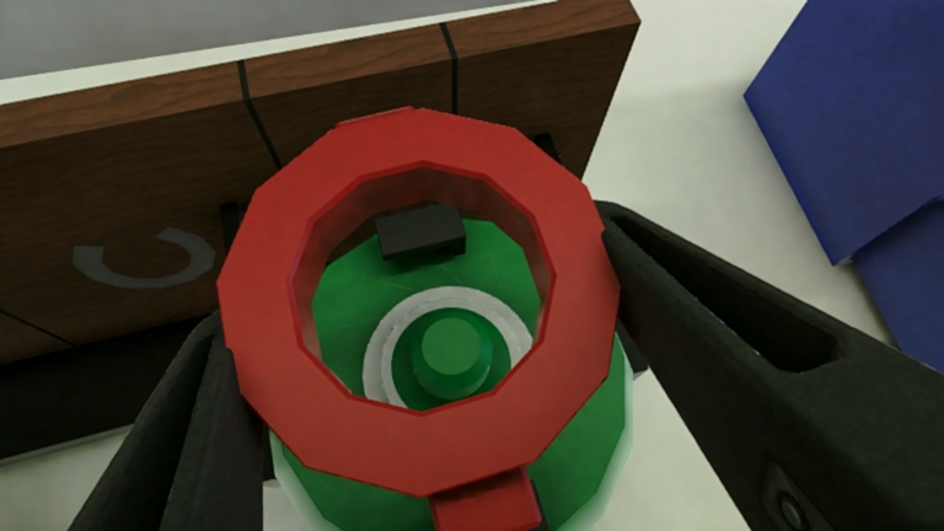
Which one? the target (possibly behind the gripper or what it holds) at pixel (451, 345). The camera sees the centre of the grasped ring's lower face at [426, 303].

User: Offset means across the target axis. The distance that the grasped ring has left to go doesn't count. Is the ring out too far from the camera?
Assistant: No

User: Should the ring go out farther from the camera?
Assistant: Yes

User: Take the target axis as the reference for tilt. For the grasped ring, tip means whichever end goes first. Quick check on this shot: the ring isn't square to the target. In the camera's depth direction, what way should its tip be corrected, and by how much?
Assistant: Toward the camera, 3°
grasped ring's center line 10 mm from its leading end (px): [423, 285]
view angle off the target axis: 16°
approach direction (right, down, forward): [-0.03, 0.41, 0.91]
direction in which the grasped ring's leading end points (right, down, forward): [-0.02, 0.36, 0.93]
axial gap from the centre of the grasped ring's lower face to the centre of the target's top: 35.0 mm
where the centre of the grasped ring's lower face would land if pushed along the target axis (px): [433, 355]
